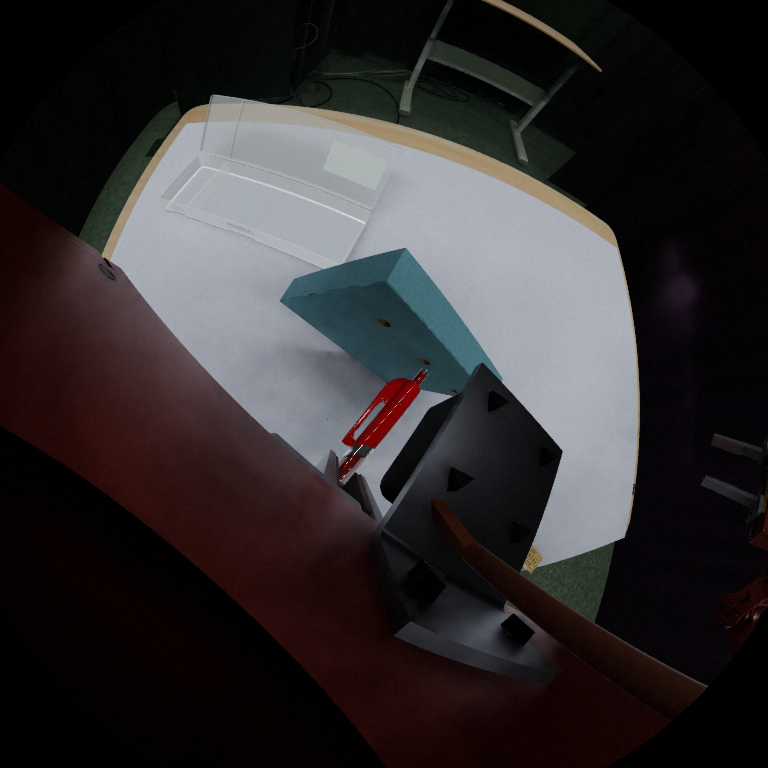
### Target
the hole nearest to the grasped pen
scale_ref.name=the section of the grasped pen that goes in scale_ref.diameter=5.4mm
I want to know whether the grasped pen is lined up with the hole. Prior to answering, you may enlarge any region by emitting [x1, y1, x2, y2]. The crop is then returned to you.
[370, 320, 470, 420]
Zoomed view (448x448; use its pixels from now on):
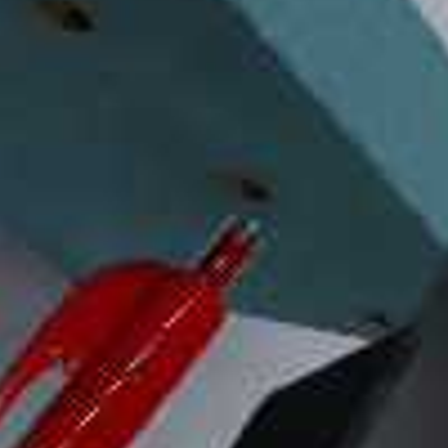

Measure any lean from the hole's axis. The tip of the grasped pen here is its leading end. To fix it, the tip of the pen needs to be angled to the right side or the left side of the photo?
It needs to be angled to the left side.

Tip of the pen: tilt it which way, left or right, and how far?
13° to the left

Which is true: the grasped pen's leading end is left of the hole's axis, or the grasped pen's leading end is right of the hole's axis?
right

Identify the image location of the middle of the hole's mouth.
(243, 187)

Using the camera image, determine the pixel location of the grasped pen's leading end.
(251, 224)

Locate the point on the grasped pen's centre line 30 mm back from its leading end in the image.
(108, 401)

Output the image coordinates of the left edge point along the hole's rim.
(218, 176)

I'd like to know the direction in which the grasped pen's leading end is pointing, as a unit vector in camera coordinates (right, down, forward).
[0.62, -0.73, 0.30]

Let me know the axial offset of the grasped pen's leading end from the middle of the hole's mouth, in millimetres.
4.6 mm

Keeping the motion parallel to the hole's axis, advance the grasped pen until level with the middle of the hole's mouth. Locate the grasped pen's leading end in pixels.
(265, 193)
